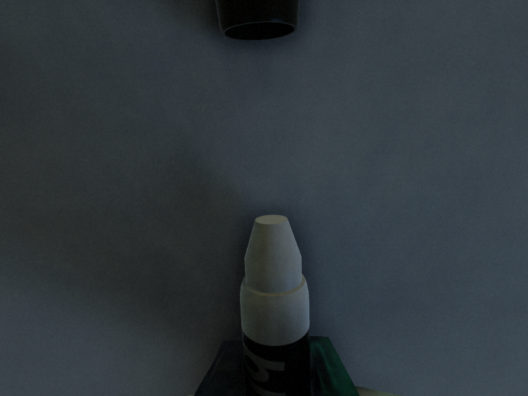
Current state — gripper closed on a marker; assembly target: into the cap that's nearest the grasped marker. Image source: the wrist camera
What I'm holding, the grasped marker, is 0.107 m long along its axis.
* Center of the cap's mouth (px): [259, 32]
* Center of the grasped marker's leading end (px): [271, 219]
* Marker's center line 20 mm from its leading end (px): [274, 292]
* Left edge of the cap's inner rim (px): [224, 34]
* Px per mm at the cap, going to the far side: 1.2
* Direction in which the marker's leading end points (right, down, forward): [-0.04, -0.98, -0.21]
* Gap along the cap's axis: 41.4 mm
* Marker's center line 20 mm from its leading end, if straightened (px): [275, 288]
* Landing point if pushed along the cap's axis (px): [260, 29]
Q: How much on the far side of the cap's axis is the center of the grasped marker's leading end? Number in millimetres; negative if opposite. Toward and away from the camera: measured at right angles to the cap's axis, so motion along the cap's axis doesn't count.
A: -2.3
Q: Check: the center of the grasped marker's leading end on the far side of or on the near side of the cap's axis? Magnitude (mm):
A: 2.3 mm to the near side
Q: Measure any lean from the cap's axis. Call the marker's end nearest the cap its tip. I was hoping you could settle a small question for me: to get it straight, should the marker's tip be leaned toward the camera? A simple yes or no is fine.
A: Yes
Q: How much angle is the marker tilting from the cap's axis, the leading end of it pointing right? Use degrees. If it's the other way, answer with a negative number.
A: 0.9
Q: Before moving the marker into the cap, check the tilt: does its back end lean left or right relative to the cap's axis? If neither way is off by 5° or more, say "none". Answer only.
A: none
